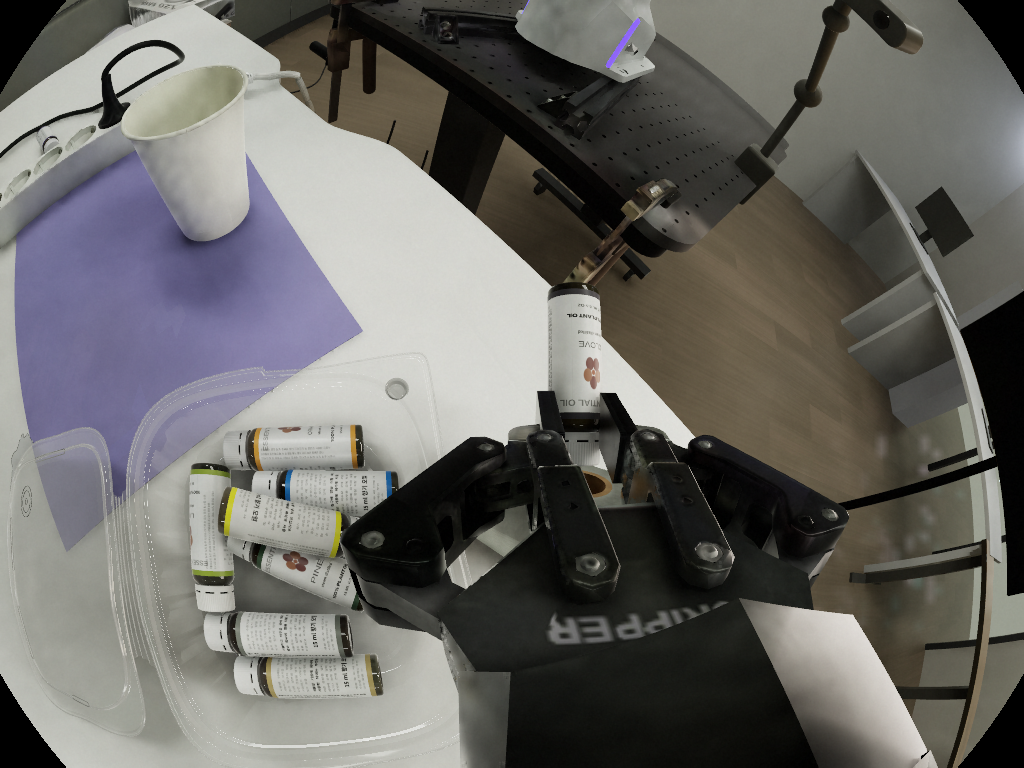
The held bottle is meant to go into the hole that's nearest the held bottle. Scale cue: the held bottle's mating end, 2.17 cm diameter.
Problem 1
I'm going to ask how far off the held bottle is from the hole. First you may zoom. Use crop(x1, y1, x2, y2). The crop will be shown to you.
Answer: crop(450, 320, 690, 560)
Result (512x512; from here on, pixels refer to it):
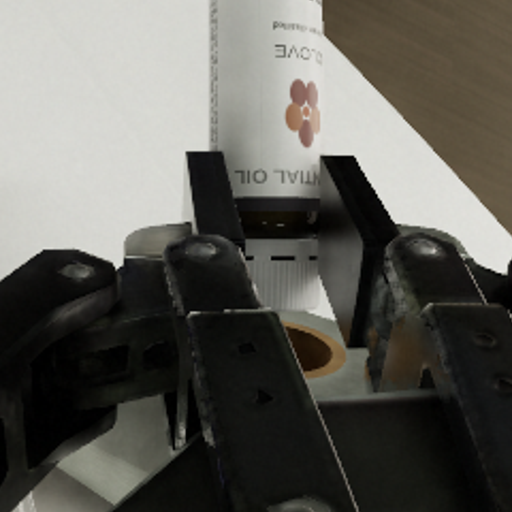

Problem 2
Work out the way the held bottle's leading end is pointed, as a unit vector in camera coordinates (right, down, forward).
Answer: [-0.01, 0.99, -0.14]

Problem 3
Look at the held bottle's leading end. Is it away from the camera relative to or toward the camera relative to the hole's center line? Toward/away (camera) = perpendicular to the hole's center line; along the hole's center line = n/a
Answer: toward

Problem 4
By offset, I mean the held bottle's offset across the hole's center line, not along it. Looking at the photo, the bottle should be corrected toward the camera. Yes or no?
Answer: No

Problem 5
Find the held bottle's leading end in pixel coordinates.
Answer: (266, 309)

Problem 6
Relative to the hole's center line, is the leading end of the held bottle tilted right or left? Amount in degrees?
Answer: right, 8 degrees

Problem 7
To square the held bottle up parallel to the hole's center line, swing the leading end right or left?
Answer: left

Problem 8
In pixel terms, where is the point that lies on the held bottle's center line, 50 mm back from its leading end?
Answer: (265, 63)

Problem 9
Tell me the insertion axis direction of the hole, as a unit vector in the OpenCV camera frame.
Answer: [-0.09, 0.98, 0.19]

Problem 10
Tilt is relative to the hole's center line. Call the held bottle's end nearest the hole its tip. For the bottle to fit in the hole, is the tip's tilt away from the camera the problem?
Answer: No

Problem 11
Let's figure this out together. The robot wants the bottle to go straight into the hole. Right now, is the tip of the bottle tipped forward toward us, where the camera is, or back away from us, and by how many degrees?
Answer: Forward toward us, 18 degrees.

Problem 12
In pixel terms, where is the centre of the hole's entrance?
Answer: (274, 346)

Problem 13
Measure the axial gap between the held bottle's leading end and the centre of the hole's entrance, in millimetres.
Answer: 10.1 mm

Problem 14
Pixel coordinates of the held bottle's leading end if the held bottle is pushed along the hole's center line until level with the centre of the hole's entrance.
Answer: (259, 354)
